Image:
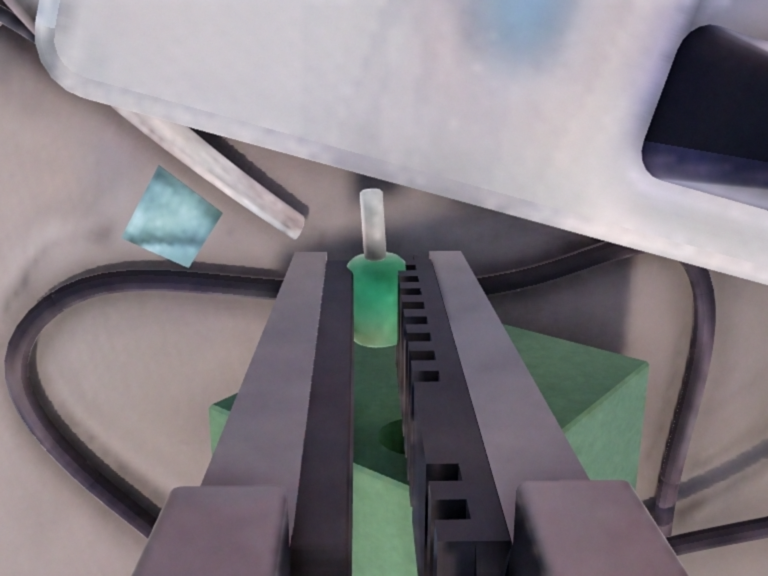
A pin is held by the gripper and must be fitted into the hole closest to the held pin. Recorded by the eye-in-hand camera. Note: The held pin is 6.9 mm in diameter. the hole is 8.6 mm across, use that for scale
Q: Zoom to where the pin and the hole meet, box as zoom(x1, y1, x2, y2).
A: zoom(200, 140, 610, 550)
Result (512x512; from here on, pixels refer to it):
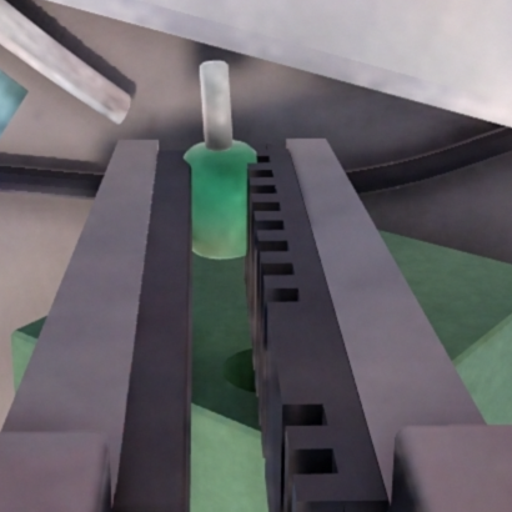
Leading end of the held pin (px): (225, 246)
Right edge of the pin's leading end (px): (264, 244)
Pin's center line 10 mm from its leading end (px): (218, 138)
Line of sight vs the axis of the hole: 62 deg
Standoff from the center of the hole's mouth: 10 mm
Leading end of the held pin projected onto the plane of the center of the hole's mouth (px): (225, 347)
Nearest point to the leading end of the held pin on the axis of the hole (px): (272, 265)
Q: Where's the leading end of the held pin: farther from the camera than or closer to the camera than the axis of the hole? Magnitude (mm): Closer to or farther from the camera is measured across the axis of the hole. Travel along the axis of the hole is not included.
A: 4 mm farther
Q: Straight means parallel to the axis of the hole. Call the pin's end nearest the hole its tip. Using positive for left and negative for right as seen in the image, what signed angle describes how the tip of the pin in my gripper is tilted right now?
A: -4°
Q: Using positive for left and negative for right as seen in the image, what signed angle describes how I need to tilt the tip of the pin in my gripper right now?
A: 4°
